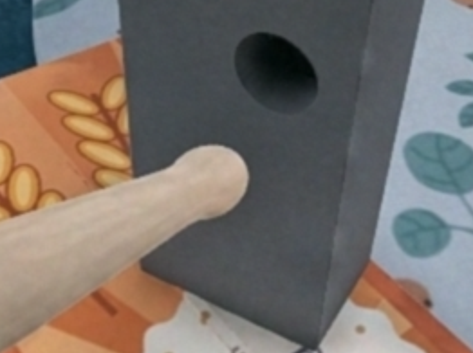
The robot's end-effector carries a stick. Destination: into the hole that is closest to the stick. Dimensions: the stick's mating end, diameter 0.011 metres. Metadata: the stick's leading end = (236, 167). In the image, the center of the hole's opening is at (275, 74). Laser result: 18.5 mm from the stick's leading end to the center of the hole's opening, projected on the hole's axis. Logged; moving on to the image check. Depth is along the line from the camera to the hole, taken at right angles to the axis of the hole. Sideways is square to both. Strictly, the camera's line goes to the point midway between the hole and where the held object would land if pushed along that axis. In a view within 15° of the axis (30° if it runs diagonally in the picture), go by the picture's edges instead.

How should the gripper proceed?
Swing the stick's back end 16° to the right and 9° away from the viewer, pivoting on its leading end. Move the stick 5.7 mm to the left and 3.2 mm toward the viewer. Then slide it straight in.
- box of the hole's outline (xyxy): [234, 32, 318, 114]
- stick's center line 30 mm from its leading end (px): (95, 236)
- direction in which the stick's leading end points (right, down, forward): [0.50, -0.30, 0.81]
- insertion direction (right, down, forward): [0.41, -0.59, 0.70]
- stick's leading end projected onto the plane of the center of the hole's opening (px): (290, 105)
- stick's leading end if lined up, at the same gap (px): (218, 134)
